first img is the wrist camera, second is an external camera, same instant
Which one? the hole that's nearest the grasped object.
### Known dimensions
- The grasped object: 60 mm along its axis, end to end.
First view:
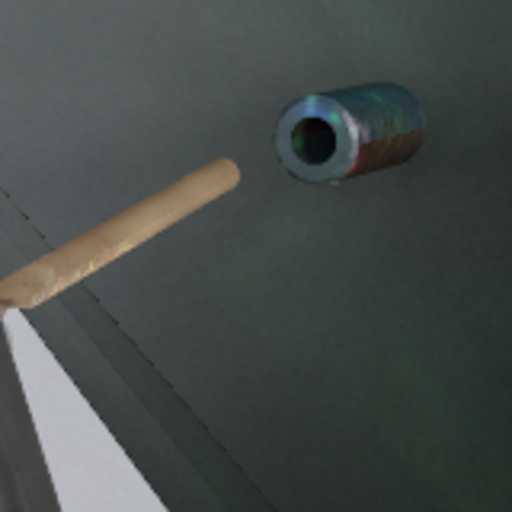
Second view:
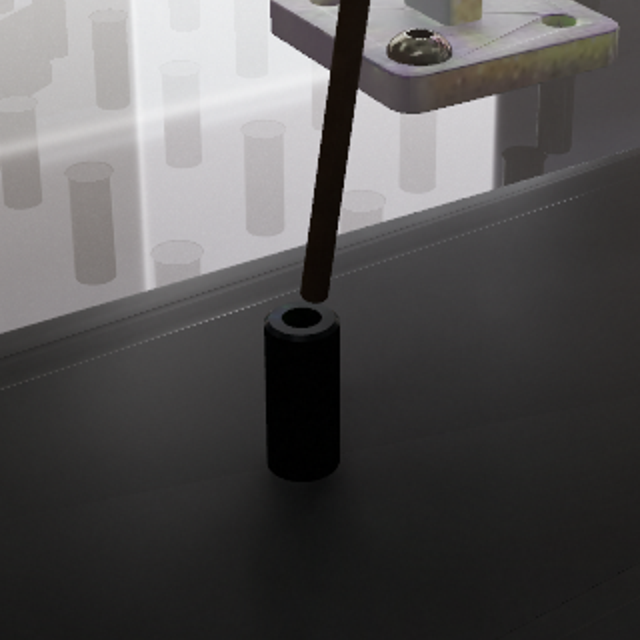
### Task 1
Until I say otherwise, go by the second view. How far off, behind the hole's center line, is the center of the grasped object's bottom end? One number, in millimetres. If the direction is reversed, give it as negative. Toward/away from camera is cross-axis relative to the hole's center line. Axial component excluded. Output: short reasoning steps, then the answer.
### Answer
The second view: leading end at [313, 297], hole at [301, 317]
The first view: leading end at [225, 172], hole at [313, 140]
Let g be the gap along the axis, d the offset away from the second view's camera, and s the offset to the right in the second view
s ≈ 1.0 mm
In the second view it looks 1.6 mm out along the axis: 0.86 g + 0.51 d = 1.6
In the first view it looks 6.5 mm out along the axis: 0.38 g - 0.92 d + 0.04 s = 6.5
Solving: g = 4.8 mm, d = -5.0 mm
Final answer: -5.0

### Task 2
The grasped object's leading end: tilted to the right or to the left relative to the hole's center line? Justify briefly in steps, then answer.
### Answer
Leading end at [313, 297]
20 mm back along its center line: [345, 72]
If it were straight, that would be at [311, 69]
The difference has a component of 33.6 px to the right
At about 13.09 px/mm, that's 33.6 / 13.09 = 2.6 mm
Its rear end leans asin(2.6 / 20) = 7° that way, so its leading end points to the left
Final answer: left

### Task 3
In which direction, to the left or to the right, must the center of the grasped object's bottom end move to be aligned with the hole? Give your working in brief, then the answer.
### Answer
Leading end at [313, 297], hole at [301, 317]
Gap along the axis ≈ 4.9 mm
Pushed straight in, it lands at [314, 348]
Its miss has a component of 12.0 px to the right
Scale that way ≈ 11.99 px/mm
Offset = 12.0 / 11.99 = 1.0 mm
Final answer: left
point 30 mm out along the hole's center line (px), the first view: [126, 184]
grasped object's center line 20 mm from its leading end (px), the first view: [101, 245]
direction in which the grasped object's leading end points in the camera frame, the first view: [0.47, -0.09, 0.88]
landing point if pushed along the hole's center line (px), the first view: [253, 166]
